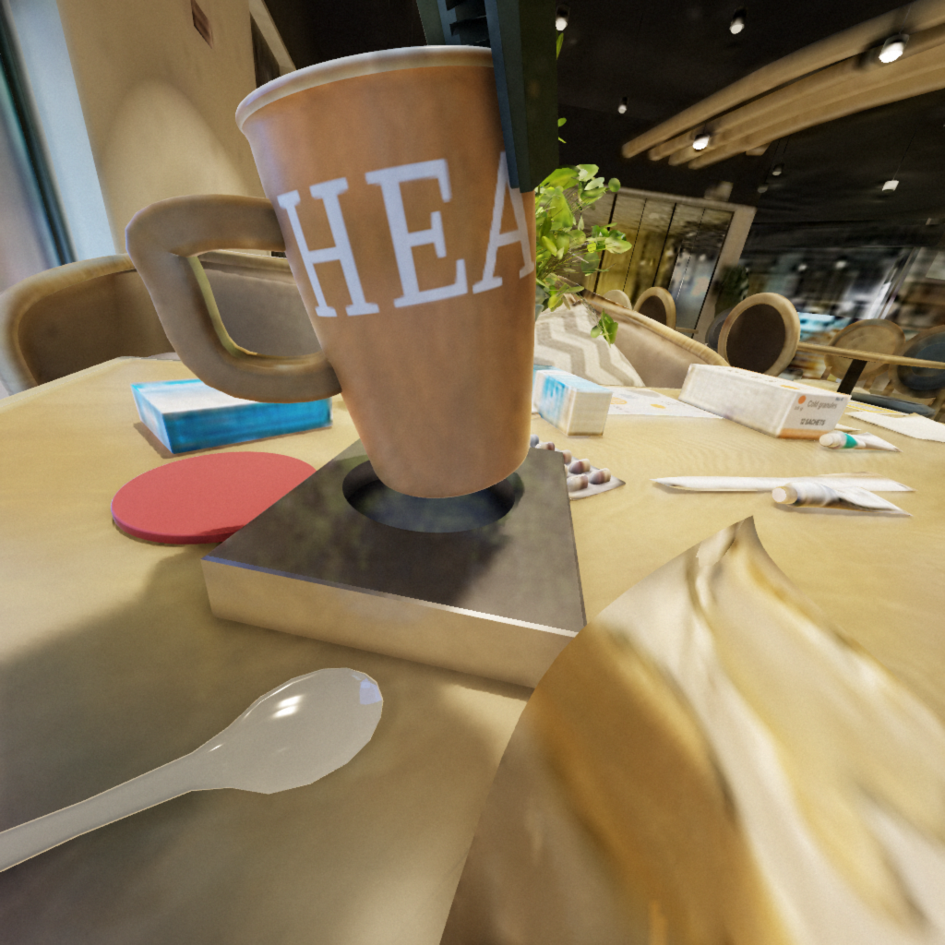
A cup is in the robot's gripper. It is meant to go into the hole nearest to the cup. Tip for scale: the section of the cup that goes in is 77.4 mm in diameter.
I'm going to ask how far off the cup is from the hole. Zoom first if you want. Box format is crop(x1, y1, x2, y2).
crop(80, 130, 670, 720)
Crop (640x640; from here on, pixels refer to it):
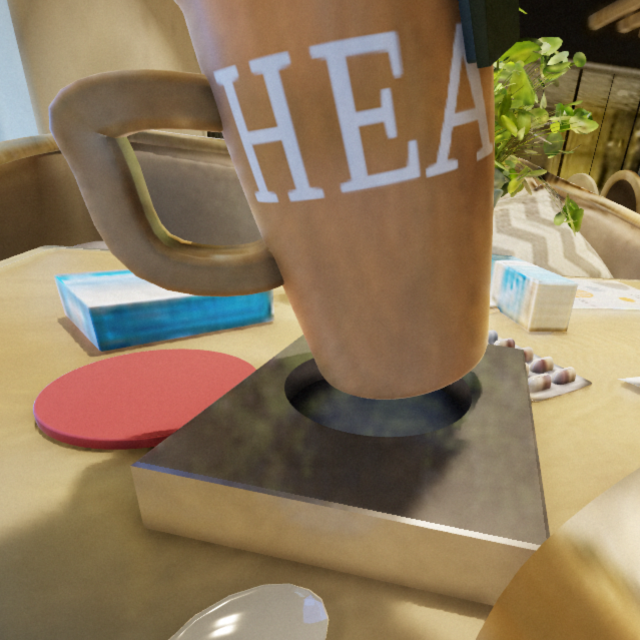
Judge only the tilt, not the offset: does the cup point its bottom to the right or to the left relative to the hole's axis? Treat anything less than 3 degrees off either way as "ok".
right
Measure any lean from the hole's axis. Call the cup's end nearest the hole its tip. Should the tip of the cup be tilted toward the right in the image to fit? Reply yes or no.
no
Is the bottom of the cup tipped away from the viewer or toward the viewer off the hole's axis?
away
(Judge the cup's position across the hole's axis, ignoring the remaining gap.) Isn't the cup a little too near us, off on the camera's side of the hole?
No
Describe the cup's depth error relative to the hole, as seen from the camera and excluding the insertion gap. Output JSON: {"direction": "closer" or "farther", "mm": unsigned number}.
{"direction": "farther", "mm": 15.6}
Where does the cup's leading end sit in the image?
(403, 350)
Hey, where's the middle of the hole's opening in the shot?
(380, 384)
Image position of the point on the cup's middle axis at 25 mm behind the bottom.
(394, 299)
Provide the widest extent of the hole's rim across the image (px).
188 px
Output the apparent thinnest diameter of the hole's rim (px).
87 px
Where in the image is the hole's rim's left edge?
(287, 376)
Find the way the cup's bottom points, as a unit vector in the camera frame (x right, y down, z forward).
[0.13, 0.83, 0.55]
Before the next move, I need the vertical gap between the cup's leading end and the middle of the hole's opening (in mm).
10.2 mm
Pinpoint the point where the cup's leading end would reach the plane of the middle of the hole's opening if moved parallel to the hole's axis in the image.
(401, 371)
